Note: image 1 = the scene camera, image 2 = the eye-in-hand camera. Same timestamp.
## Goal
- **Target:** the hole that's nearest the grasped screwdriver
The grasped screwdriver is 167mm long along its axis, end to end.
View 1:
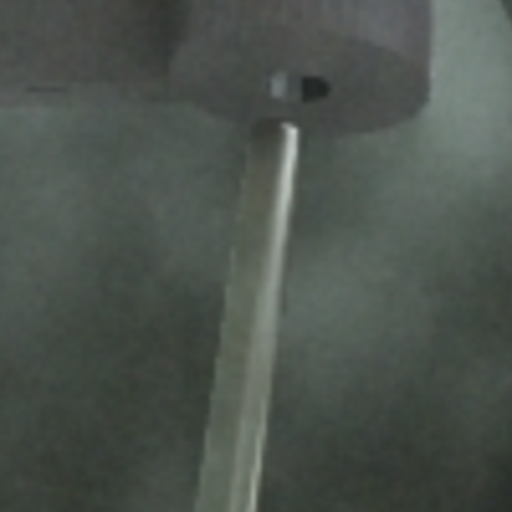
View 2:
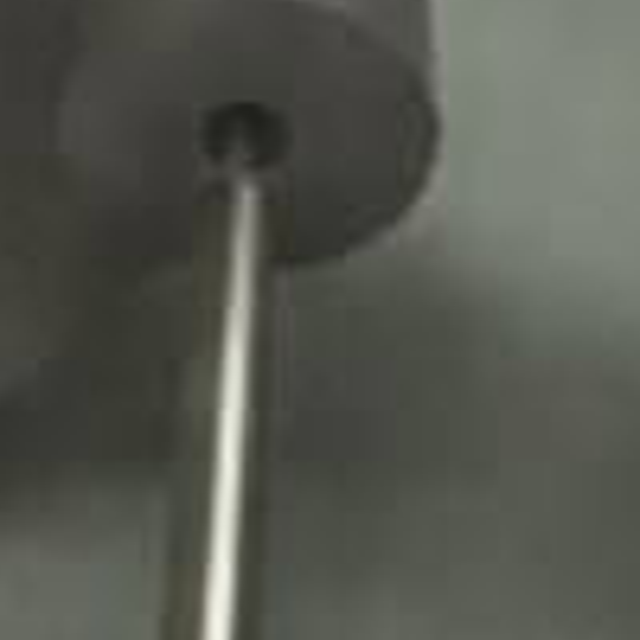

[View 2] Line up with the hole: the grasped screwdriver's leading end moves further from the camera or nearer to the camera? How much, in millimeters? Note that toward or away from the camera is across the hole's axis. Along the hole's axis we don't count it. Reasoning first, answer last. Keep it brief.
View 2: leading end at (238, 198), hole at (245, 138)
View 1: leading end at (279, 124), hole at (298, 88)
Let g be the gap along the axis, d the offset away from view 2's camera, and s the offset to the right in view 2
s ≈ -0.3 mm
In view 2 it looks 3.4 mm out along the axis: 0.69 g + 0.72 d = 3.4
In view 1 it looks 3.2 mm out along the axis: 0.91 g + 0.35 d + 0.22 s = 3.2
Solving: g = 2.8 mm, d = 2.0 mm
Final answer: Nearer, 2.0 mm
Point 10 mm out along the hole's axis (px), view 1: (287, 202)
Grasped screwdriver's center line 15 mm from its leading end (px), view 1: (256, 299)
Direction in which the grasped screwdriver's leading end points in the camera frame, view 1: [0.12, -0.87, 0.48]
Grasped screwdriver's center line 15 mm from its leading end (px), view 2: (226, 408)
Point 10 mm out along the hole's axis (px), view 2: (241, 267)
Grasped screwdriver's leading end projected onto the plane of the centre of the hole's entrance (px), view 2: (239, 163)
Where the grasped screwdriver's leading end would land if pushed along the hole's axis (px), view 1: (282, 93)
